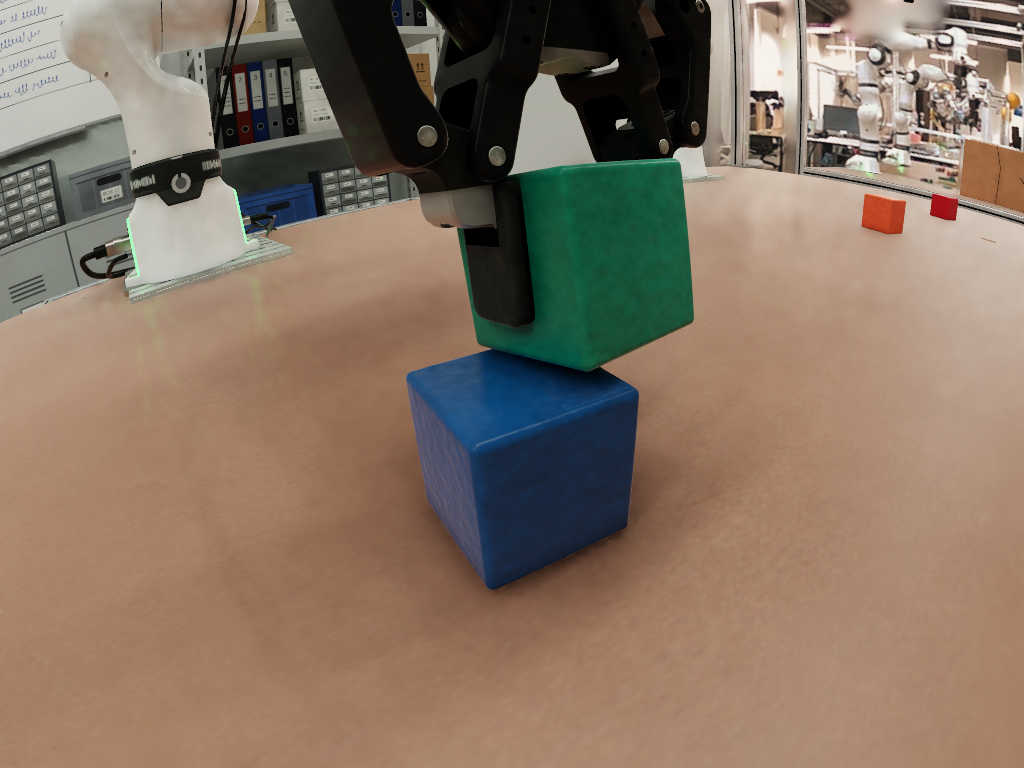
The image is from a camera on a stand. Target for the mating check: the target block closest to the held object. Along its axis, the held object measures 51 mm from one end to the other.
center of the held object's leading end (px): [585, 335]
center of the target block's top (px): [516, 378]
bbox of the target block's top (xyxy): [403, 332, 642, 448]
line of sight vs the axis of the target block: 63 deg
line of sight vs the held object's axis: 74 deg
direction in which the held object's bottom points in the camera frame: [0.15, 0.92, 0.35]
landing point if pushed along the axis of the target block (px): [585, 347]
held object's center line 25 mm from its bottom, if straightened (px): [585, 256]
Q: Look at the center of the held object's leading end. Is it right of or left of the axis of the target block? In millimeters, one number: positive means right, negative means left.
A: 21
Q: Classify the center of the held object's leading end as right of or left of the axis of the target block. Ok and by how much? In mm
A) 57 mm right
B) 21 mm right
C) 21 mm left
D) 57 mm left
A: B
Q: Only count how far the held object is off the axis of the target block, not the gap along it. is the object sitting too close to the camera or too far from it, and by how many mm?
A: too far from the camera, 20 mm
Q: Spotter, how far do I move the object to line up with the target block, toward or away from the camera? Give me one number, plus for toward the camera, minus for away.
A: +20 mm
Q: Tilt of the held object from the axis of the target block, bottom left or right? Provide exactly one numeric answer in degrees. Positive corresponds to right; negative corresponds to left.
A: 6
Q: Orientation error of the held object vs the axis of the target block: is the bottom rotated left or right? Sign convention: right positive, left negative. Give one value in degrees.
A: 6
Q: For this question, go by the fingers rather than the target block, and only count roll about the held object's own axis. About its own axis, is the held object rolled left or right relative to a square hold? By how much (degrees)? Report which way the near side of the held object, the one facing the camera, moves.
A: 3 deg right
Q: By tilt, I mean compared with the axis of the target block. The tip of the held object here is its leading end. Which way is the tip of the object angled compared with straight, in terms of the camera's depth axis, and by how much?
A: Toward the camera, 6°
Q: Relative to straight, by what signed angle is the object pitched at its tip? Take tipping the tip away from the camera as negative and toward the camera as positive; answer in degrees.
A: +6°
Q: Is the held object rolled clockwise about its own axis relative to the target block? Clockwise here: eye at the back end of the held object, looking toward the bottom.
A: no
